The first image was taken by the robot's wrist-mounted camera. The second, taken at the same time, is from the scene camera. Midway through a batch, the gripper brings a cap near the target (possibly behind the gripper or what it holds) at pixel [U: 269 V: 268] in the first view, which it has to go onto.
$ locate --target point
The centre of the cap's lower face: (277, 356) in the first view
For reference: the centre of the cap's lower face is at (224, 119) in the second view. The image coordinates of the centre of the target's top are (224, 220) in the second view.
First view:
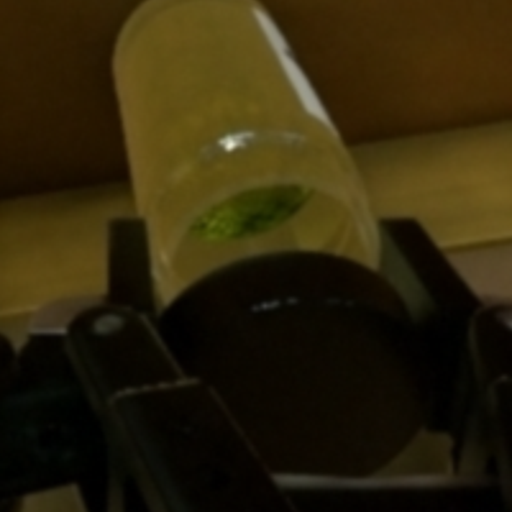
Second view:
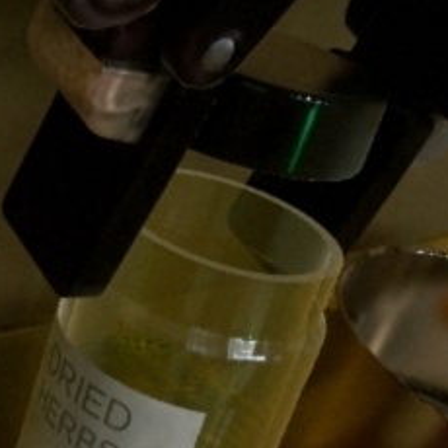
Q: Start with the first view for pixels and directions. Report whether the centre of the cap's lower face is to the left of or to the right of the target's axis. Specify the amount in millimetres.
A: Left, 3.3 mm

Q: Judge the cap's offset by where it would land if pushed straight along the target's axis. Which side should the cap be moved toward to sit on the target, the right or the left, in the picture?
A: right

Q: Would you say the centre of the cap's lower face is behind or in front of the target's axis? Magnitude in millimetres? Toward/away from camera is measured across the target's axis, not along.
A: Behind, 6.9 mm

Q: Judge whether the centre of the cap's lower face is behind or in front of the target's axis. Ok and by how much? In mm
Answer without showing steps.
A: Behind, 6.9 mm

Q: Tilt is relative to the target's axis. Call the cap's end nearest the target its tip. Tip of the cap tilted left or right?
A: Right
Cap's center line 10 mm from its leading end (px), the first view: (290, 401)
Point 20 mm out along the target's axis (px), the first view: (297, 348)
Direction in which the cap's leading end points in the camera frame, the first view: [-0.04, -0.55, 0.83]
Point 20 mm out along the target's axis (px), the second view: (266, 100)
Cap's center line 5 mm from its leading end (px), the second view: (235, 89)
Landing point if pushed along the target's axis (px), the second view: (197, 197)
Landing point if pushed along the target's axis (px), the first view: (260, 303)

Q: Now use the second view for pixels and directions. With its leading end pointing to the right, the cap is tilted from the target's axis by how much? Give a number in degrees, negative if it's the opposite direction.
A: -1

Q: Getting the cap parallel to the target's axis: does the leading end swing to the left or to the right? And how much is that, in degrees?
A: Right, 1°

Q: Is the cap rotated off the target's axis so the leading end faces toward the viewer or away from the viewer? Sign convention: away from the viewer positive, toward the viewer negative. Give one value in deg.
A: -2

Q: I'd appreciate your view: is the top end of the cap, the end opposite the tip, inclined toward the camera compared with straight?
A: No

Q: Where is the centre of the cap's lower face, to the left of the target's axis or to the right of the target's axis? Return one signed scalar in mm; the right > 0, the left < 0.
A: -5.1

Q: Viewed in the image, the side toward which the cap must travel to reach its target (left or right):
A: Right
